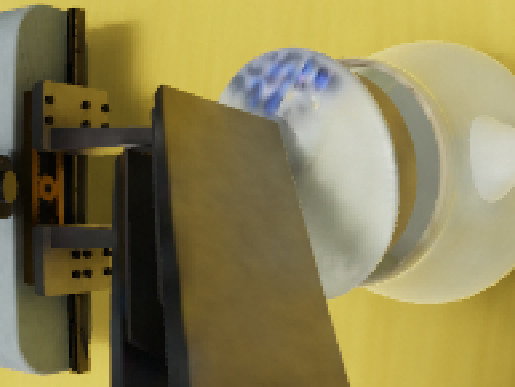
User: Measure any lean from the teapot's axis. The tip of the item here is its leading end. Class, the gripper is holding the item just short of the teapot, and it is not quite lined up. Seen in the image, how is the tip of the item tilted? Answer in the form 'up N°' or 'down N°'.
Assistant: up 7°
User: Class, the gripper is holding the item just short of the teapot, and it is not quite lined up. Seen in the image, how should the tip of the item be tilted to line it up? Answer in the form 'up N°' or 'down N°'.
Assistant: down 7°
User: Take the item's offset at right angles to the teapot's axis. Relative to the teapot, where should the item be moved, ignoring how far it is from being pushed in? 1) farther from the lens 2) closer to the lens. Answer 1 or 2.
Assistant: 1
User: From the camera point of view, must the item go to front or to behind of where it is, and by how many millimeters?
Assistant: To behind, 2.6 mm
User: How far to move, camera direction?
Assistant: 2.6 mm away from the camera.
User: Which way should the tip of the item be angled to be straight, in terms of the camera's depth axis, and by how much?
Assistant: Away from the camera, 7°
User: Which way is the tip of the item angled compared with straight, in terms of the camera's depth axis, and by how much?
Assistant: Toward the camera, 7°
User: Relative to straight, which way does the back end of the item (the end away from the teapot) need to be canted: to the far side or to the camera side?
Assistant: Camera side
